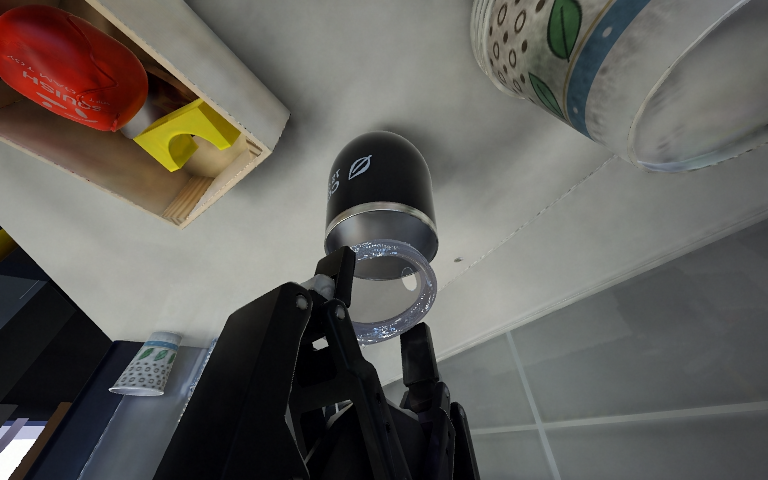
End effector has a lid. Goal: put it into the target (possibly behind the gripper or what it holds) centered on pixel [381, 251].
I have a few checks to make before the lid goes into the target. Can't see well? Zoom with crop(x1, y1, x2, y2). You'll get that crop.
crop(260, 160, 470, 370)
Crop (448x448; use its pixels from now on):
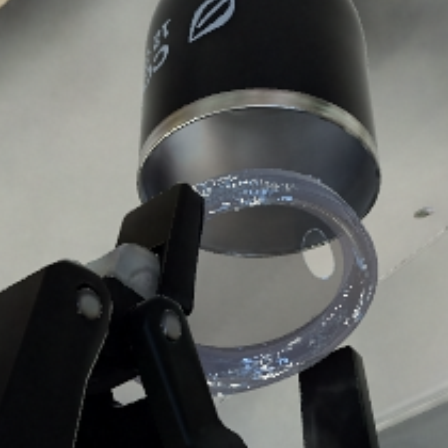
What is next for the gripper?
Tilt the lid's rear end 11 deg left and 19 deg away from the camera, pivoting on its leading end. Shift the lid 4.3 mm right and 10.9 mm towards the camera. Then slide it straight in.
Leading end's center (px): (247, 266)
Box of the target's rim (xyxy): [142, 110, 377, 255]
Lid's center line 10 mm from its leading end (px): (254, 288)
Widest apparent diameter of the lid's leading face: 233 px
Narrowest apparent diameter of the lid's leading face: 175 px
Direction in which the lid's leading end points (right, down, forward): [-0.22, -0.49, 0.84]
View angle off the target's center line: 52 deg
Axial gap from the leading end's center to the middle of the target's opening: 20.5 mm
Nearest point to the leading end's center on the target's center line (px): (261, 248)
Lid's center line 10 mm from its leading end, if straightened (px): (247, 295)
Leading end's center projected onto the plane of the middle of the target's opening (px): (247, 214)
